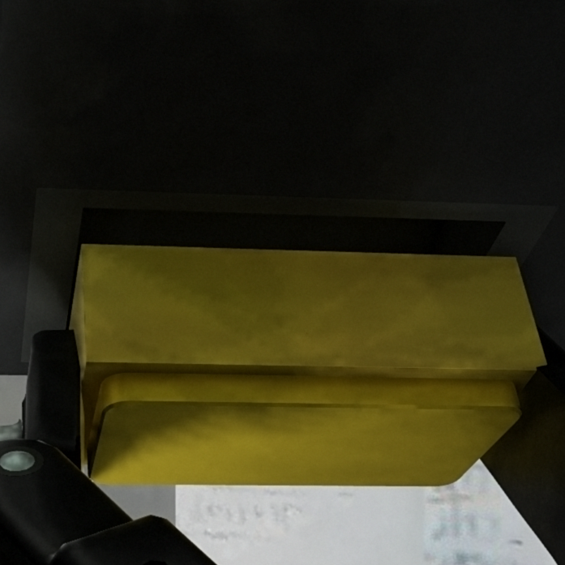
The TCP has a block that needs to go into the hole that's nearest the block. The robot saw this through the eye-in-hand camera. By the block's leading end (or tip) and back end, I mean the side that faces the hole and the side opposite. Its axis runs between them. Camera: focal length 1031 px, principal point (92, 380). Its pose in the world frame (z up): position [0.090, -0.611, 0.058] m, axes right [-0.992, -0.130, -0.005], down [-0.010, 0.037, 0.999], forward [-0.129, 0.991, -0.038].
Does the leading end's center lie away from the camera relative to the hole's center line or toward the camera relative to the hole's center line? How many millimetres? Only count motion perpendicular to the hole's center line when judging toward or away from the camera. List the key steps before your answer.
Leading end at (275, 311), hole at (272, 289)
Gap along the axis ≈ 6.5 mm
Pushed straight in, it lands at (268, 280)
Its miss has a component of 9.5 px toward the camera
Scale that way ≈ 4.01 px/mm
Offset = 9.5 / 4.01 = 2.4 mm
Final answer: 2.4 mm toward
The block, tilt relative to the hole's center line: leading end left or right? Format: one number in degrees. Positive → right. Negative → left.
+4
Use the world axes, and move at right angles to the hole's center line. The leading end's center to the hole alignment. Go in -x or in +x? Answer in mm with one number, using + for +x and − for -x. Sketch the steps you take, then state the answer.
Move right ≈ 0.3 mm, along [-0.92, -0.32, -0.22]
Move away from the camera ≈ 2.4 mm, along [-0.38, 0.76, 0.52]
x: 0.3 × -0.92 + 2.4 × -0.38 = -1.2 mm
Final answer: -1.2
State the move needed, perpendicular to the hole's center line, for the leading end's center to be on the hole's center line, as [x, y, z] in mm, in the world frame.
[-1.2, 1.7, 1.2]
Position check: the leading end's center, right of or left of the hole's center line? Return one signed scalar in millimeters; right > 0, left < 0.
-0.3
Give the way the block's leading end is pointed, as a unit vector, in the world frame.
[-0.02, 0.46, -0.89]
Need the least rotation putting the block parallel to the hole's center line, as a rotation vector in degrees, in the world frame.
[7, -1, -1]
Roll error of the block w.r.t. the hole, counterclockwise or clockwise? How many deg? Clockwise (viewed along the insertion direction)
1° counterclockwise
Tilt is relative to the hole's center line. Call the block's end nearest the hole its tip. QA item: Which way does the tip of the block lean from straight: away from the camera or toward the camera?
The tip leans 6° toward the camera.
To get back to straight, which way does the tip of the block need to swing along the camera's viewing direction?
Away from the camera
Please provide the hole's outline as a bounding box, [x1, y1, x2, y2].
[62, 207, 506, 355]
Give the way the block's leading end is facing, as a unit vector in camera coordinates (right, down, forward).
[-0.04, -0.87, 0.49]
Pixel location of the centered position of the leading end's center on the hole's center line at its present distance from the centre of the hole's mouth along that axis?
(279, 320)
